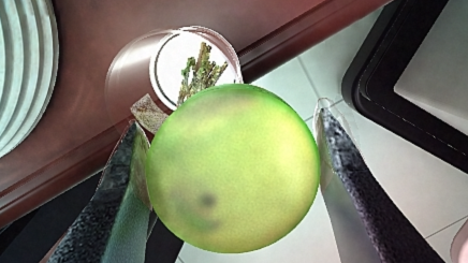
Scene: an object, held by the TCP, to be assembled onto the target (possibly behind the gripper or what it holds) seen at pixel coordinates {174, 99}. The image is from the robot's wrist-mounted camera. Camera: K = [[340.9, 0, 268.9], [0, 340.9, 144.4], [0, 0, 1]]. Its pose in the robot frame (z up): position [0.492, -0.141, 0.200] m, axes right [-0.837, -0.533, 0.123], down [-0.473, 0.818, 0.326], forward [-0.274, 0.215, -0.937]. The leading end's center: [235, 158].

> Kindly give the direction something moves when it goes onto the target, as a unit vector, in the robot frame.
[0.00, 0.00, -1.00]
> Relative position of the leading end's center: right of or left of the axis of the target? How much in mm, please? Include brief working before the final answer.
Leading end at [235, 158], target at [174, 99]
Gap along the axis ≈ 10.5 mm
Pushed straight on, it lands at [234, 148]
Its miss has a component of 67.8 px right
Scale that way ≈ 2.92 px/mm
Offset = 67.8 / 2.92 = 23.2 mm
=> 23.2 mm right
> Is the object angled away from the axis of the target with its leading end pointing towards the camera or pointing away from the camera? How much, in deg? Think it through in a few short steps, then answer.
If it were straight, the object would be seen about 21° from end-on
It's seen about 18° from end-on
Its back end leans 21 - 18 = 3° towards the camera, so its leading end points away from the camera
=> 3 degrees away
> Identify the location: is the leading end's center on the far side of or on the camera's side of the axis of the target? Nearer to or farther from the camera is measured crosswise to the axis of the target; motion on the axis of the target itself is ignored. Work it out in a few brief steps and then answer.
Leading end at [235, 158], target at [174, 99]
Gap along the axis ≈ 10.5 mm
Pushed straight on, it lands at [234, 148]
Its miss has a component of 36.2 px away from the camera
Scale that way ≈ 2.76 px/mm
Offset = 36.2 / 2.76 = 13.1 mm
=> Far side
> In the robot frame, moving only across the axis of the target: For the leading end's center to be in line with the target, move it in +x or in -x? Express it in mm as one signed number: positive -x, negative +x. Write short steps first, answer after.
Move right ≈ -23.2 mm, along [-0.95, -0.32, 0.00]
Move away from the camera ≈ -13.1 mm, along [-0.32, 0.95, 0.00]
x: -23.2 × -0.95 + -13.1 × -0.32 = 26.2 mm
=> -26.2
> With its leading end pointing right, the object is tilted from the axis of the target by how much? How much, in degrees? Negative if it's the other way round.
1
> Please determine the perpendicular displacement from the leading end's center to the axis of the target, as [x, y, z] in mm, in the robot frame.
[26.2, -4.9, 0.0]
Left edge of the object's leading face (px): [158, 144]
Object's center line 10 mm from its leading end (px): [236, 168]
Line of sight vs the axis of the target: 14 degrees
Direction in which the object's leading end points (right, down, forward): [-0.12, -0.26, 0.96]
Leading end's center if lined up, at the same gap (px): [170, 106]
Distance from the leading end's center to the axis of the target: 26.7 mm
